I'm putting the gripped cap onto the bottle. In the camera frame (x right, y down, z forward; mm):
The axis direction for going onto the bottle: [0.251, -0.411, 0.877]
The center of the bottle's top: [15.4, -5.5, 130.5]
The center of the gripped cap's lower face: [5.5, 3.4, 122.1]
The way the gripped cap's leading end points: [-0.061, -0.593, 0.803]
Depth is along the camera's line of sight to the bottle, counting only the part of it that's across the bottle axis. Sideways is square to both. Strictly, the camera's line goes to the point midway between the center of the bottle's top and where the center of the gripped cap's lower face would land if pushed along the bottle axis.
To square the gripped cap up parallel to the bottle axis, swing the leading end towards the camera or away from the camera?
away
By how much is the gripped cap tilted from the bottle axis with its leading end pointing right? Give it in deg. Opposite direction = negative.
-21
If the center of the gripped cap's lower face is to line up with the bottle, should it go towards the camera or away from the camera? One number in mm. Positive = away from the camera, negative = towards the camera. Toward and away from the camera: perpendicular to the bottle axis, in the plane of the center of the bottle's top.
-6.6
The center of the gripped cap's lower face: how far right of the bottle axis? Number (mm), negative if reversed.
-4.8
